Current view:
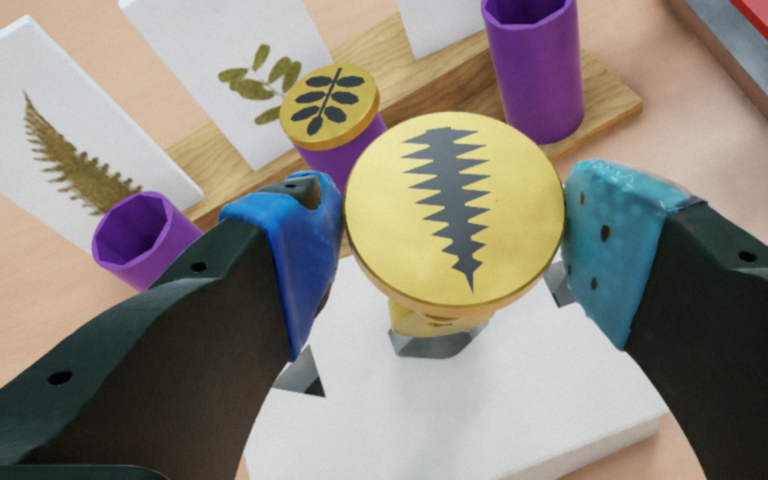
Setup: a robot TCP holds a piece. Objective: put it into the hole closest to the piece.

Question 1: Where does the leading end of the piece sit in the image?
[439, 322]
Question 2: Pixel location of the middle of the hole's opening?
[438, 327]
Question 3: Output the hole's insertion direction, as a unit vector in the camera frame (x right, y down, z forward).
[0.03, 0.42, 0.91]
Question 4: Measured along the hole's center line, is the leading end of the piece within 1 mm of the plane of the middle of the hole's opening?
No
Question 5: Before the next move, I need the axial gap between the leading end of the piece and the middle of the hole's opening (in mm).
4.1
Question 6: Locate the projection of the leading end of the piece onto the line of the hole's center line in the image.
[439, 322]
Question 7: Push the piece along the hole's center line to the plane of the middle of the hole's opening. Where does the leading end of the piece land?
[438, 327]
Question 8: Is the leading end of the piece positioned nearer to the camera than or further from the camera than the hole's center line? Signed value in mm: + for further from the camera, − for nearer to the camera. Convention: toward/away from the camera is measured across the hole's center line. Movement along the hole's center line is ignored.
0.0
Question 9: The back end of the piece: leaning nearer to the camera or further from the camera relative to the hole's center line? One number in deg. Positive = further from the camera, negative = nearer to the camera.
0
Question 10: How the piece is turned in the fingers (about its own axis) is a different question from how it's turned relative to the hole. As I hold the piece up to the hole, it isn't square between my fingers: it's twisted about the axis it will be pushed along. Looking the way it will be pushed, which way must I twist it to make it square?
Clockwise
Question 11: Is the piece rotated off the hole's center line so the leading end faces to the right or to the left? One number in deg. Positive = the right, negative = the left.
1
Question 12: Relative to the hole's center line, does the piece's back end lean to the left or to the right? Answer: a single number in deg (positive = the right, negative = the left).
-1
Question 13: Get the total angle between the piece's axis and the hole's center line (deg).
1
